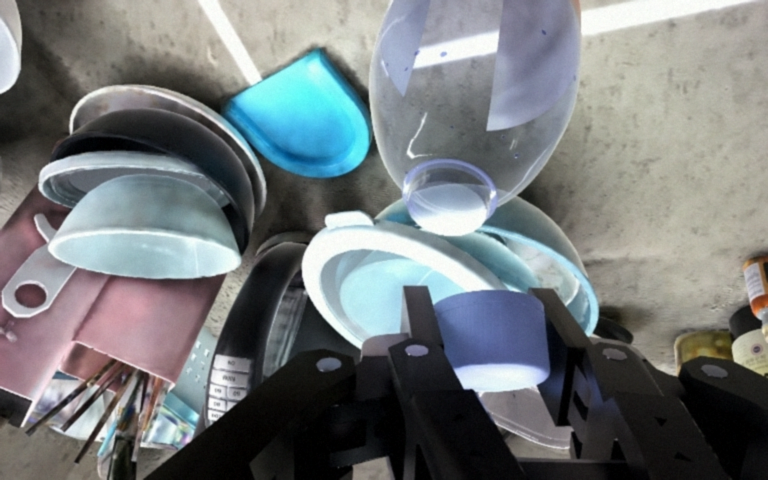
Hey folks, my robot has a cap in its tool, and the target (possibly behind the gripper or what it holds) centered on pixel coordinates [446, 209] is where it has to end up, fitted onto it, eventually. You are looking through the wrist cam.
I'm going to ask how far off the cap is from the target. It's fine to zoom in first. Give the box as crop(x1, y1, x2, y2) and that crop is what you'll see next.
crop(300, 140, 640, 480)
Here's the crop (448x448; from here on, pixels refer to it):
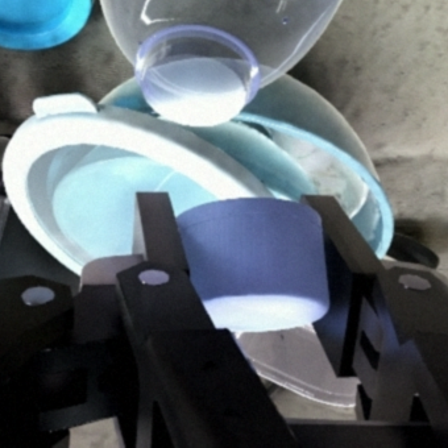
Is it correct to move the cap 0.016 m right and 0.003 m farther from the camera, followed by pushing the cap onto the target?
Not yet. That move goes the wrong way. Tilt the cap's tail end 11° left and 12° closer to the camera, pivoting on its leading end. Shift the cap 0.016 m left and 0.003 m farther from the camera. Then push it straight on.
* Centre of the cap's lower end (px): [244, 224]
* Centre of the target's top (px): [192, 92]
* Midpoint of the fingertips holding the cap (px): [229, 233]
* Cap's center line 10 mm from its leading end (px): [248, 272]
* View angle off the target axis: 48°
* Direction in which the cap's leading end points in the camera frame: [0.01, -0.89, 0.46]
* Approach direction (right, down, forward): [0.20, -0.76, 0.62]
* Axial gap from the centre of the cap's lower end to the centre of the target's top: 0.036 m
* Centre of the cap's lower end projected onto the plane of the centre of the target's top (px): [260, 94]
